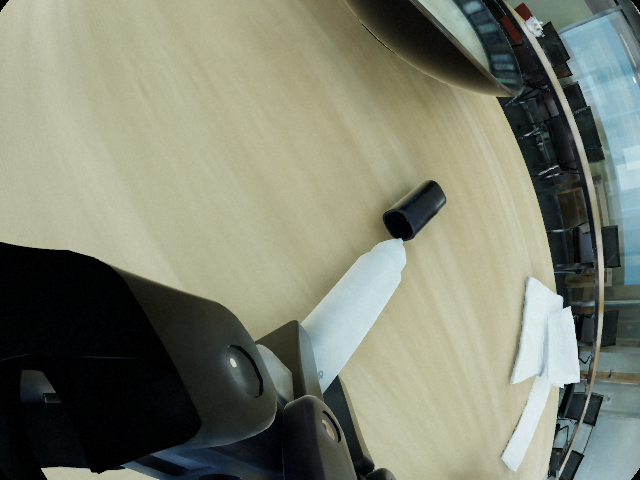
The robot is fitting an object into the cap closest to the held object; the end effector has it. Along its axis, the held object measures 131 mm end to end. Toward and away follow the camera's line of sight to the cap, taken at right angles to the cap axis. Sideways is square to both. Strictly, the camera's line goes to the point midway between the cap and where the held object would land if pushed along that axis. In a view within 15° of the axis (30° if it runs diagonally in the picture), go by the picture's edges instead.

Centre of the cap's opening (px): (398, 225)
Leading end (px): (400, 240)
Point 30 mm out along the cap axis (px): (358, 261)
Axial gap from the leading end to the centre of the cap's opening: 3.5 mm
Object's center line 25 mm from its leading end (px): (379, 269)
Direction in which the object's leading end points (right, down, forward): [0.57, -0.49, 0.66]
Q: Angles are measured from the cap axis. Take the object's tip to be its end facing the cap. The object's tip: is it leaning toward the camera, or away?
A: away
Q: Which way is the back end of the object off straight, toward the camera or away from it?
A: Toward the camera, by 14°.
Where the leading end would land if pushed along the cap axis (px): (404, 236)
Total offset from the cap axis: 6.2 mm
